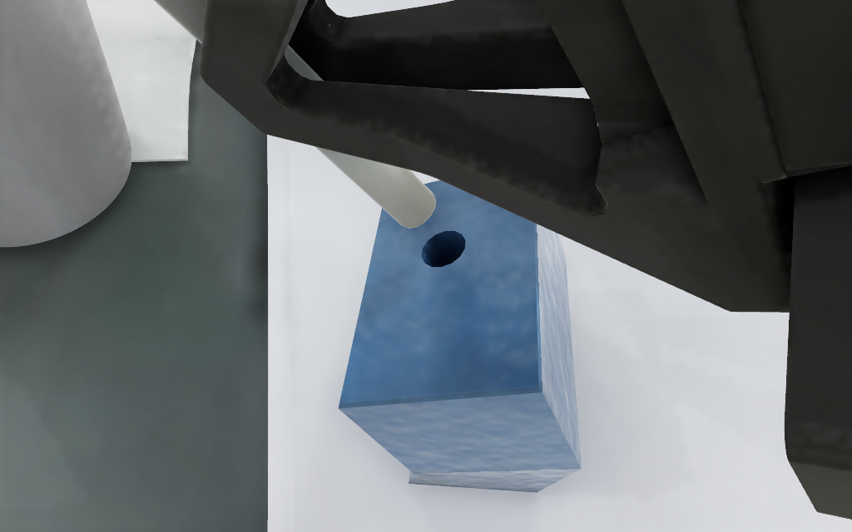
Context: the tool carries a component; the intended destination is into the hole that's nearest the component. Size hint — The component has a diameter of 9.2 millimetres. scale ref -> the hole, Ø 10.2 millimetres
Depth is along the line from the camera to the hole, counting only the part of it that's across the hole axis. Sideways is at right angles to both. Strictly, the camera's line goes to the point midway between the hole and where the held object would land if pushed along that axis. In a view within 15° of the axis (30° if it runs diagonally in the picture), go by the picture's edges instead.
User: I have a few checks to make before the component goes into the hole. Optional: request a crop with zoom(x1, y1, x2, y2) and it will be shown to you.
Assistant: zoom(290, 100, 480, 290)
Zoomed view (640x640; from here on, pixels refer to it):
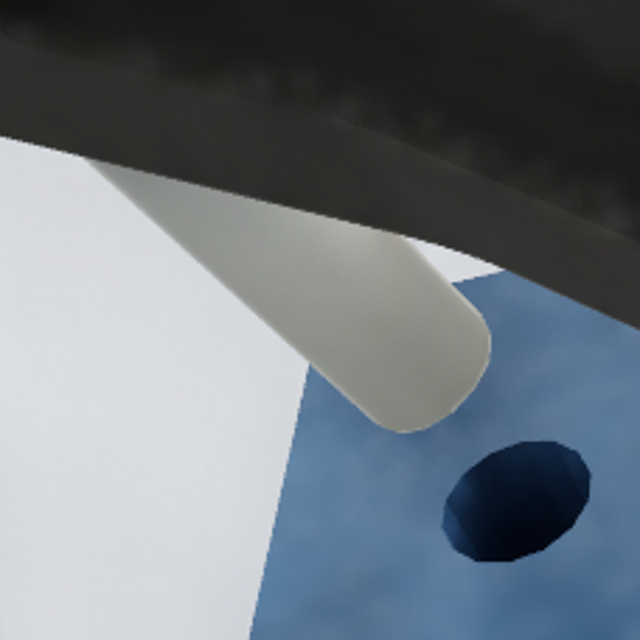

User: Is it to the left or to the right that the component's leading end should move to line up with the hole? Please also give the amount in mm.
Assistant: 0.5 mm right

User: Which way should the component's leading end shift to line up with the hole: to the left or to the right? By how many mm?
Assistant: 0.5 mm right

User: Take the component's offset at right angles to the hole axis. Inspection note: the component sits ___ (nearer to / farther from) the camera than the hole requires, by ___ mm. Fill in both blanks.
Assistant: Farther from, 2.6 mm
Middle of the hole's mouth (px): (515, 500)
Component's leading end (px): (436, 377)
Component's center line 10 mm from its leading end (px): (331, 276)
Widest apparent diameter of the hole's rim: 158 px
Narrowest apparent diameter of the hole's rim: 108 px
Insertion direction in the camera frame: [0.38, 0.61, 0.70]
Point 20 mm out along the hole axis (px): (388, 274)
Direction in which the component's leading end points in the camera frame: [0.59, 0.52, 0.62]
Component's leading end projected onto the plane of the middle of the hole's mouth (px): (495, 479)
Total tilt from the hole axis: 14°
